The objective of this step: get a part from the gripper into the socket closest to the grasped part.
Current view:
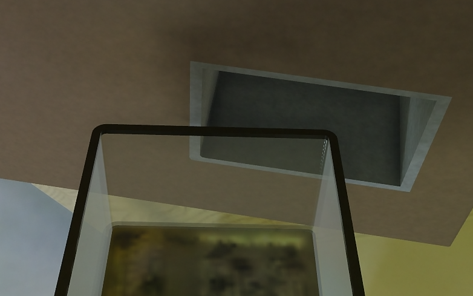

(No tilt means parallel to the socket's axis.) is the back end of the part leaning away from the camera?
no
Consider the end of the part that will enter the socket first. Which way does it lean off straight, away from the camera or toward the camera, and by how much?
Away from the camera, 10°
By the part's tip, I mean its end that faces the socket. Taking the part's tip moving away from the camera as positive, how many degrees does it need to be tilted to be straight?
-10°
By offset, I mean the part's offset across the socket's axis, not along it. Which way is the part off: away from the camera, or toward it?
away
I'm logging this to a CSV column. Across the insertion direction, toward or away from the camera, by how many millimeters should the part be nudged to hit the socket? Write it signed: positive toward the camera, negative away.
1
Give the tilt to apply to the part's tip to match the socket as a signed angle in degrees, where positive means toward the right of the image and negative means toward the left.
+8°
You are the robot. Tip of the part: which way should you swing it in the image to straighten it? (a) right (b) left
a
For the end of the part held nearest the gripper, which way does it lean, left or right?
right
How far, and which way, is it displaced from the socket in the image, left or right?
17 mm left
